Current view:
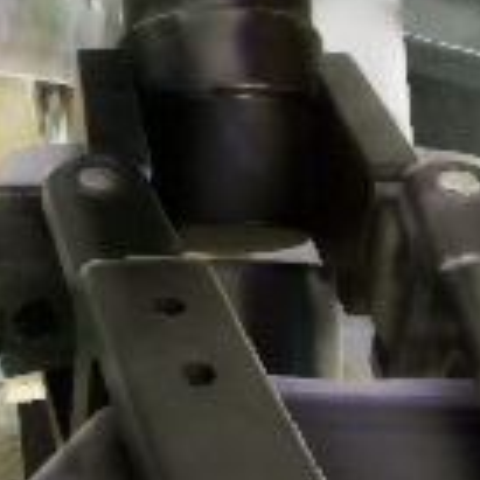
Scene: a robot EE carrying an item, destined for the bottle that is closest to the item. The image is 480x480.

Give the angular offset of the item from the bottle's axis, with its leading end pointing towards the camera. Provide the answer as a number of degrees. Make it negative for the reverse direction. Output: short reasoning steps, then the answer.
If it were straight, the item would be seen about 81° from end-on
It's seen about 85° from end-on
Its back end leans 85 - 81 = 4° away from the camera, so its leading end points towards the camera
So: 4
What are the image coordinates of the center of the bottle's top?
(223, 240)
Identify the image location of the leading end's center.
(222, 268)
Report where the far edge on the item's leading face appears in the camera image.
(223, 276)
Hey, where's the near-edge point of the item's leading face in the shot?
(222, 258)
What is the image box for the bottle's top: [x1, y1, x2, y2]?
[136, 223, 313, 255]
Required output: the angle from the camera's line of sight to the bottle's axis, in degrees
79
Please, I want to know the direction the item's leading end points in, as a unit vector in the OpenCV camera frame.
[0.02, -0.97, 0.23]
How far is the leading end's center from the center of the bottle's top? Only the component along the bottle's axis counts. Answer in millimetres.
4.6 mm
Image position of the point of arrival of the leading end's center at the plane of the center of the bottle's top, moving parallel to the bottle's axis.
(221, 234)
